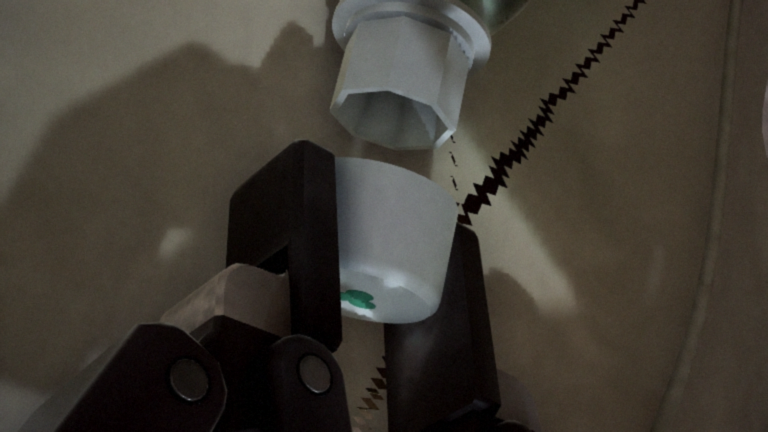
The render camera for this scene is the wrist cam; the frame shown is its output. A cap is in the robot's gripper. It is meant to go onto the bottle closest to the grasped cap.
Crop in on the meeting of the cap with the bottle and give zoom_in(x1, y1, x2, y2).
zoom_in(230, 0, 580, 350)
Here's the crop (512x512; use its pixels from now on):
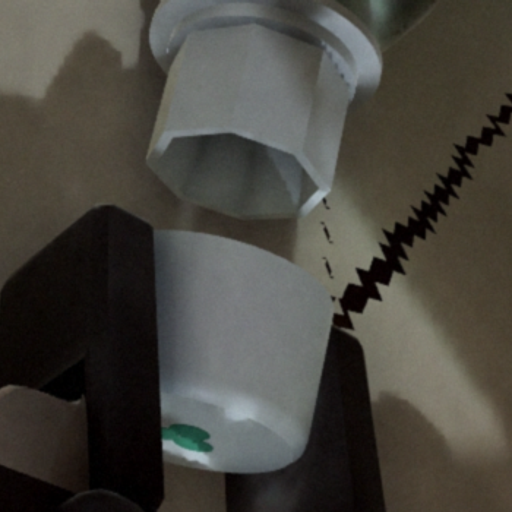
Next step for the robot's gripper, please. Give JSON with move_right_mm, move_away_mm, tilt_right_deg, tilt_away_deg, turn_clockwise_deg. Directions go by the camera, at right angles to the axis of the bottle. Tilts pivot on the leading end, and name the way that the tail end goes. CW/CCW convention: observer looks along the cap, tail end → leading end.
{"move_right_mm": -0.6, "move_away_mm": 2.5, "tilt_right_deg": 0, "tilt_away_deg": 0, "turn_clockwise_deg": 0}
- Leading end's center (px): x=214, y=289
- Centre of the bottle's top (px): x=236, y=176
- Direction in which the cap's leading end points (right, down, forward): [0.21, -0.90, 0.38]
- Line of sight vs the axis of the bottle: 61.6°
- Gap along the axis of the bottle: 17.4 mm
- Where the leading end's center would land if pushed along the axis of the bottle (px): x=242, y=168
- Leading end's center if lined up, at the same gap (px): x=207, y=295
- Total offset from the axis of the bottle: 2.6 mm
